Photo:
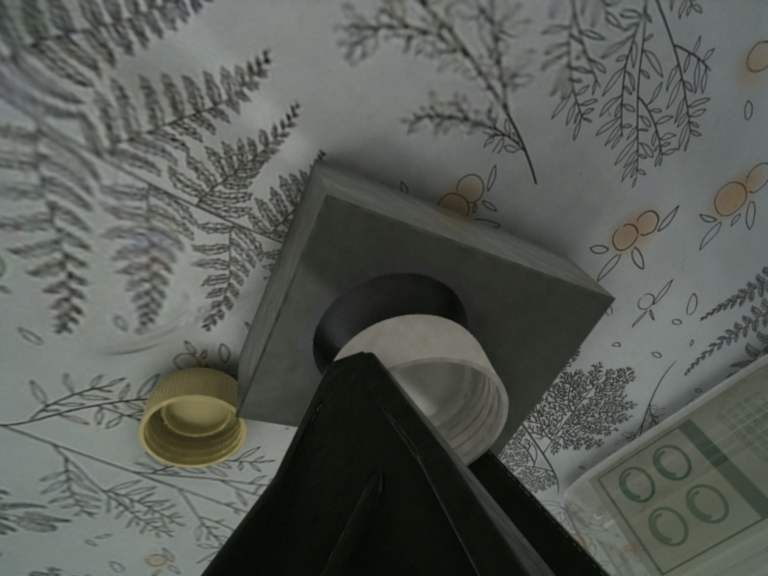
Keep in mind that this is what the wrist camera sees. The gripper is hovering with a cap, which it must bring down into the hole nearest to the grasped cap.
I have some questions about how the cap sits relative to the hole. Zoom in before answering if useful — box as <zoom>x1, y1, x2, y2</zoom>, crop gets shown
<zoom>300, 170, 570, 440</zoom>
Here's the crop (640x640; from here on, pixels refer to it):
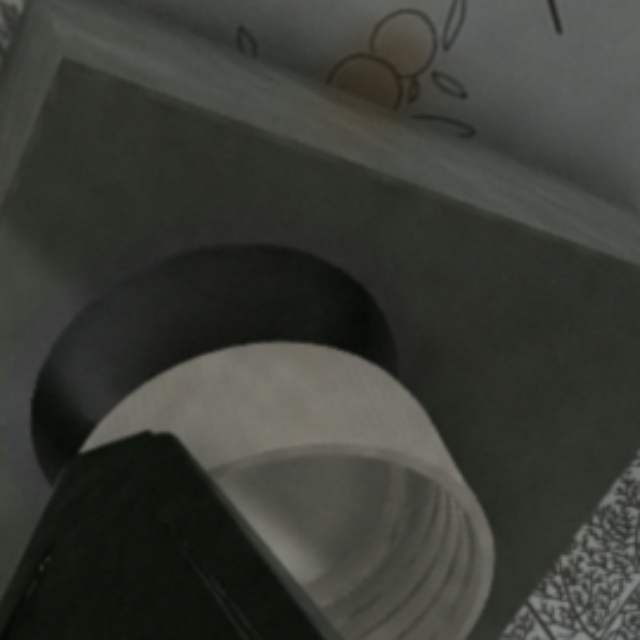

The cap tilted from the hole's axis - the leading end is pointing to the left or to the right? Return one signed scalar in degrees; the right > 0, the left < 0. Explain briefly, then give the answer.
Leading end at (249, 490)
10 mm back along its center line: (272, 559)
If it were straight, that would be at (274, 558)
The difference has a component of 2.9 px to the left
At about 10.22 px/mm, that's 2.9 / 10.22 = 0.3 mm
Its tail end leans asin(0.3 / 10) = 2° that way, so its leading end points to the right
Answer: 2

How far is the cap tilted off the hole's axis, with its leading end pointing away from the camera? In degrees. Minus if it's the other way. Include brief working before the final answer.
Leading end at (249, 490)
10 mm back along its center line: (272, 559)
If it were straight, that would be at (274, 558)
The difference has a component of 0.8 px further from the camera
At about 7.12 px/mm, that's 0.8 / 7.12 = 0.1 mm
Its tail end leans asin(0.1 / 10) = 1° that way, so its leading end points nearer to the camera
Answer: -1

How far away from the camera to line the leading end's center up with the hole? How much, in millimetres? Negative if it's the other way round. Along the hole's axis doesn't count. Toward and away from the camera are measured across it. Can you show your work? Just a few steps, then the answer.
Leading end at (249, 490), hole at (219, 407)
Gap along the axis ≈ 8.6 mm
Pushed straight in, it lands at (230, 438)
Its miss has a component of 33.3 px further from the camera
Scale that way ≈ 6.95 px/mm
Offset = 33.3 / 6.95 = 4.8 mm
Answer: -4.8
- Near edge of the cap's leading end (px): (198, 350)
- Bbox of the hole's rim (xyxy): [31, 243, 398, 547]
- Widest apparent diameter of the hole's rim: 376 px
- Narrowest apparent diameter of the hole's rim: 291 px
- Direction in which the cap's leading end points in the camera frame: [-0.18, -0.53, 0.83]
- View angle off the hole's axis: 40°
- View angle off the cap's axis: 45°
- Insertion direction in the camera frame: [-0.21, -0.51, 0.83]
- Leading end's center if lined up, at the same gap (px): (237, 458)
